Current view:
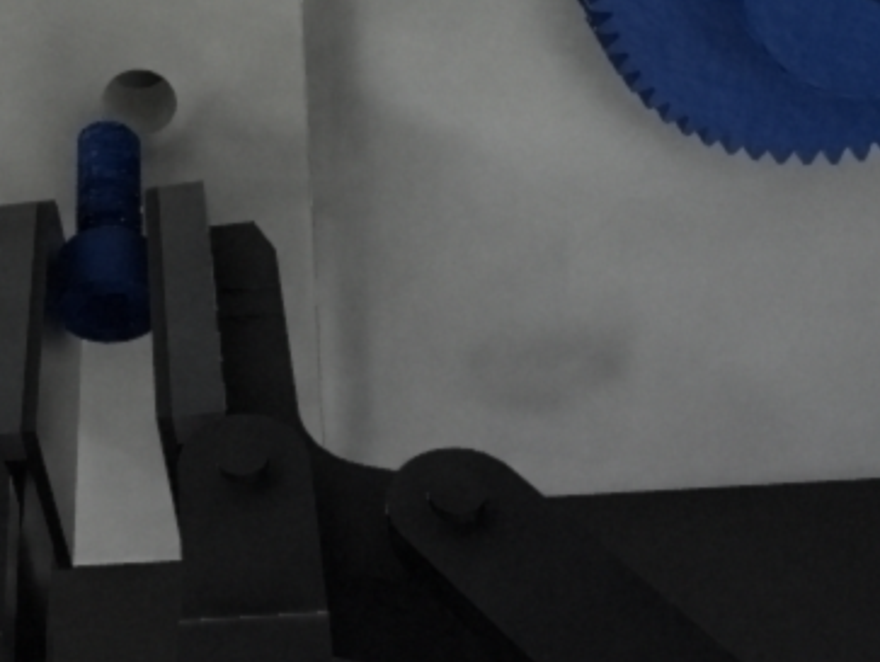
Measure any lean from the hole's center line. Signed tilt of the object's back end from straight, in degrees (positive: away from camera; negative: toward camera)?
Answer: +18.2°
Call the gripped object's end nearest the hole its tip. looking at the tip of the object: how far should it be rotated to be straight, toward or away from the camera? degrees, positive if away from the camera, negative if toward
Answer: +18.2°
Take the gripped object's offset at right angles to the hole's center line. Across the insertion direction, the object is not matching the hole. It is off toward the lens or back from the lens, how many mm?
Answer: Back from the lens, 3.9 mm.
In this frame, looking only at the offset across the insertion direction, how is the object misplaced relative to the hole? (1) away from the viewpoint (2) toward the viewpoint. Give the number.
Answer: 1
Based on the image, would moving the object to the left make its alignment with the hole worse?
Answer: Yes
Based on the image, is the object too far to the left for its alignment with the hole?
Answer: Yes
